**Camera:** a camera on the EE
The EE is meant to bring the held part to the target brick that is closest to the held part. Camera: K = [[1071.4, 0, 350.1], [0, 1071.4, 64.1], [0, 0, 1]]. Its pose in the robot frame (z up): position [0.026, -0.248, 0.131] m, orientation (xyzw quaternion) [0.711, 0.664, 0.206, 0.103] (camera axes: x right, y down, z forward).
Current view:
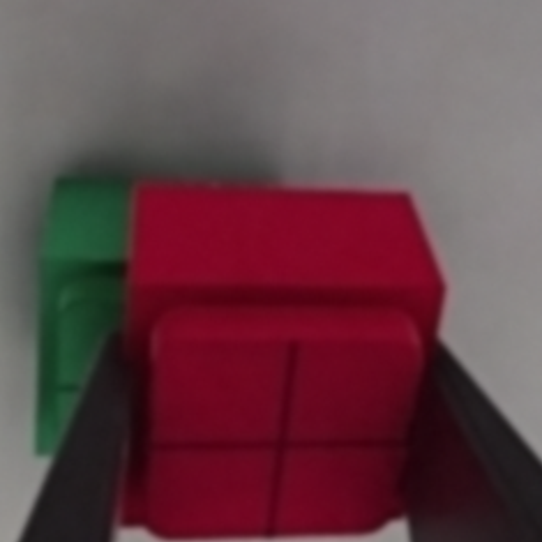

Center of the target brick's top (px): (164, 389)
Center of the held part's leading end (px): (263, 301)
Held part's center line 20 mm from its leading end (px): (277, 417)
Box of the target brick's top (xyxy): [50, 299, 282, 470]
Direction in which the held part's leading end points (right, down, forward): [-0.15, -0.40, 0.90]
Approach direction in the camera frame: [-0.16, -0.42, 0.89]
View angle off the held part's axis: 36°
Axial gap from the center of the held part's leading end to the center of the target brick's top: 1.5 mm
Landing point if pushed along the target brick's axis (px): (262, 293)

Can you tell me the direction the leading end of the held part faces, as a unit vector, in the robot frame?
[0.02, 0.01, -1.00]

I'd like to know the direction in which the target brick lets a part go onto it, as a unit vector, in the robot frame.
[0.00, 0.00, -1.00]

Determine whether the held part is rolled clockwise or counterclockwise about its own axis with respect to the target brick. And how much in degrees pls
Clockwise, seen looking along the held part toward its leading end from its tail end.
Counterclockwise, 1°

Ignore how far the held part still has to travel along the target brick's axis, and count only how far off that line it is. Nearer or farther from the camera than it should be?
nearer

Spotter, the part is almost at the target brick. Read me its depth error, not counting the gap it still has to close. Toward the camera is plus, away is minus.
+13.2 mm

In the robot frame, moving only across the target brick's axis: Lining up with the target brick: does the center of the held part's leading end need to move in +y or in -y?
-y

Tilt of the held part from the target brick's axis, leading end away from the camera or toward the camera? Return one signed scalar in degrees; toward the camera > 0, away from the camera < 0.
-1

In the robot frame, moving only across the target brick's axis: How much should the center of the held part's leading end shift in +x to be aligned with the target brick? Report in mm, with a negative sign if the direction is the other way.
12.7

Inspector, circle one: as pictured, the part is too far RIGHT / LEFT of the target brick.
Right

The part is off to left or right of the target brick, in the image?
Right
